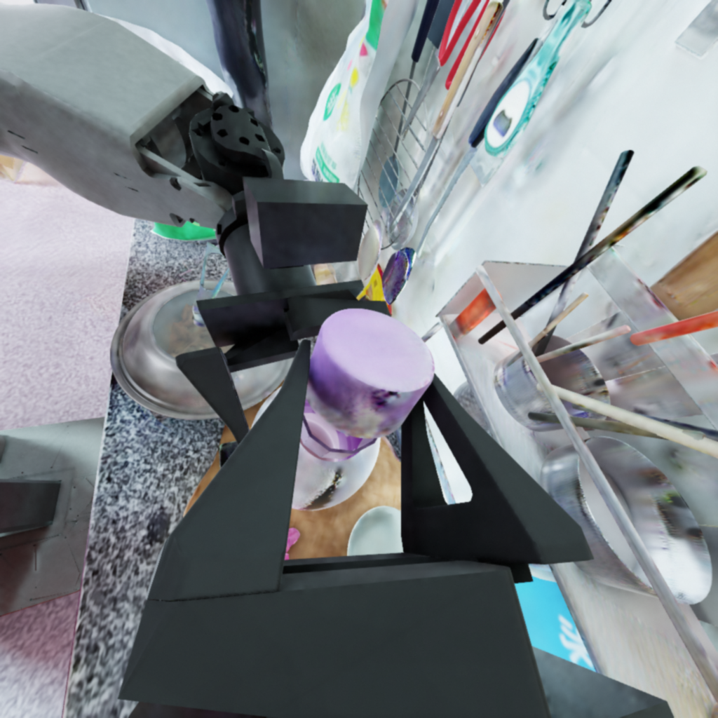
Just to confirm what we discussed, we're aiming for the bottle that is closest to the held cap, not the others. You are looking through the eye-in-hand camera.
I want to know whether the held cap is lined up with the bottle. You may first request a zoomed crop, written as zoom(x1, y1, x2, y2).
zoom(220, 290, 450, 520)
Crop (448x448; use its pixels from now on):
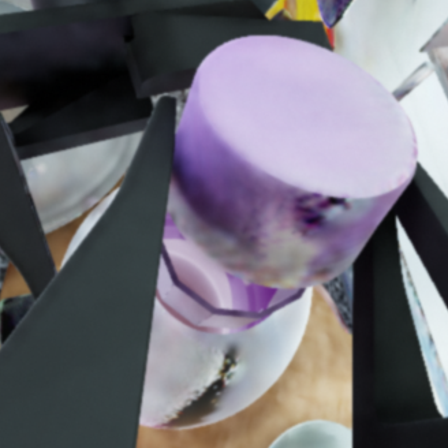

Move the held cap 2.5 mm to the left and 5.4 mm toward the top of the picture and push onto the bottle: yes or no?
No. That move goes the wrong way. Tilt the held cap's top 3 deg to the left and 19 deg toward the bottom of the picture, pivoting on its bottom. Shift the held cap 2.5 mm to the left and 5.4 mm toward the bottom of the picture. Then push it straight on.

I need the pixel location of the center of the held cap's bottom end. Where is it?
(268, 191)

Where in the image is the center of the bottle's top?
(244, 227)

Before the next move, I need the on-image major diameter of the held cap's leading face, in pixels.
214 px

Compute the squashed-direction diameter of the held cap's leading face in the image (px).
158 px

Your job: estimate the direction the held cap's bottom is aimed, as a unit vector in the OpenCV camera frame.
[-0.32, 0.69, 0.65]

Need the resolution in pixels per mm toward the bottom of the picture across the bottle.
4.0

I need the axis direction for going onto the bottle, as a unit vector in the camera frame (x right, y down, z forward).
[-0.29, 0.44, 0.85]

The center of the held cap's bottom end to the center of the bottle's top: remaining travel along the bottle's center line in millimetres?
11.8 mm

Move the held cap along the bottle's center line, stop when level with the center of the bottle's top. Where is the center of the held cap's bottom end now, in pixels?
(255, 207)
